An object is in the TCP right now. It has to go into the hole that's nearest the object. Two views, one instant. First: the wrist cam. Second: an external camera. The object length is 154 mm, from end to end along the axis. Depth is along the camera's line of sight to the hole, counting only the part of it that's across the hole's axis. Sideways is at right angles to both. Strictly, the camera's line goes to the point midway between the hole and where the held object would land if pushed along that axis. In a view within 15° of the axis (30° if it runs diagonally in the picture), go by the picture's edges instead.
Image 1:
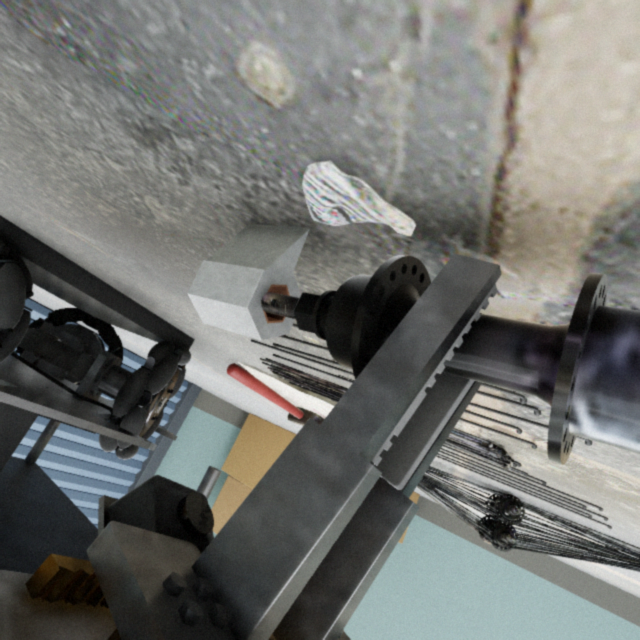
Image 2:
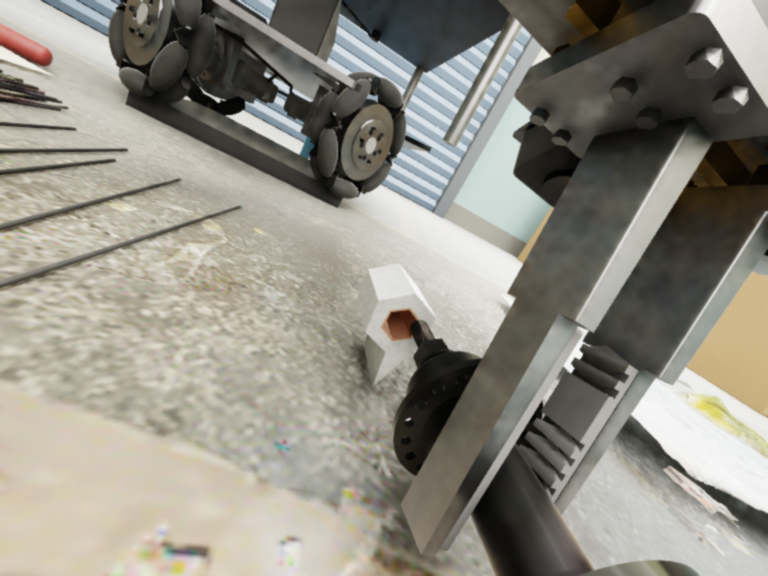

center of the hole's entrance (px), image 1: (277, 303)
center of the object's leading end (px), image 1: (267, 301)
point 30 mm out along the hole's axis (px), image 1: (340, 317)
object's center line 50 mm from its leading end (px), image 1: (385, 327)
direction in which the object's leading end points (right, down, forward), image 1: [-0.77, -0.18, 0.61]
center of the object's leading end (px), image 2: (418, 326)
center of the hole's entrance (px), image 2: (400, 324)
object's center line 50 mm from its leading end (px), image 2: (462, 414)
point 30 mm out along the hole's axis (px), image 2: (418, 368)
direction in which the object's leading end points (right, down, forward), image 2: [-0.17, -0.40, 0.90]
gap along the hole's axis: 1 mm
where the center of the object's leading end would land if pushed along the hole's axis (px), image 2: (417, 324)
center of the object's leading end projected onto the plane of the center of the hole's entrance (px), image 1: (264, 301)
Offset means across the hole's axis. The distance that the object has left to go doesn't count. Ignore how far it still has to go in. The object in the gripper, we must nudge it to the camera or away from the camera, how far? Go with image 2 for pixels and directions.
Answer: To the camera, 3 mm.
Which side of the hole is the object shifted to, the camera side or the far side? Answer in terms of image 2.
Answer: The far side, 3 mm.
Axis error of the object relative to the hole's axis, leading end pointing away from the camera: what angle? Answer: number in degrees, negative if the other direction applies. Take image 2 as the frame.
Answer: -1
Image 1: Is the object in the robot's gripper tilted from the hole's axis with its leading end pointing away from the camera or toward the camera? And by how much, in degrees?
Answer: away, 1 degree
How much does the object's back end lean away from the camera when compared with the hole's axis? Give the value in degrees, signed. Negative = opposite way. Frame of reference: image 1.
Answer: -1
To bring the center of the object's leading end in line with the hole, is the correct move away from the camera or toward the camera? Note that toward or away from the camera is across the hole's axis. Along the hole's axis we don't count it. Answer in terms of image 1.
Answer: away
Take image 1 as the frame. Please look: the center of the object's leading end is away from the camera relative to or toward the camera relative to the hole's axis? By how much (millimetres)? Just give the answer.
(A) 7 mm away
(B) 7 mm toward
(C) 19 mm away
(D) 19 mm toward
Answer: B
